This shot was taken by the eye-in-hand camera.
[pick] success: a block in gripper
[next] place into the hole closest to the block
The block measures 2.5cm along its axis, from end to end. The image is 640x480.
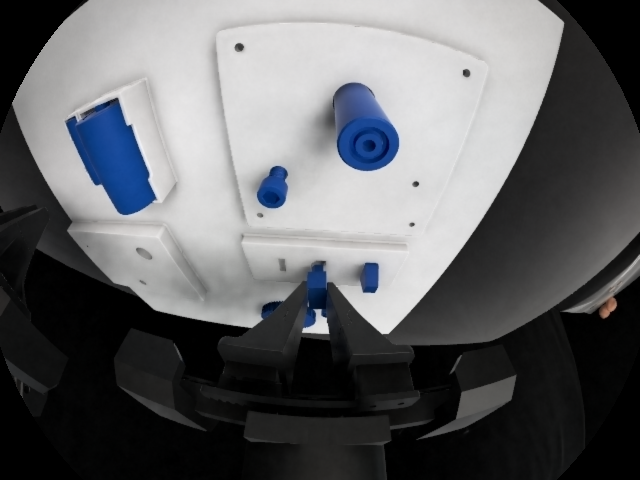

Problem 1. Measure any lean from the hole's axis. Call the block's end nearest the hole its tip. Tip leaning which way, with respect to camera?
Away from the camera.
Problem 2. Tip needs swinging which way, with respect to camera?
Toward the camera.
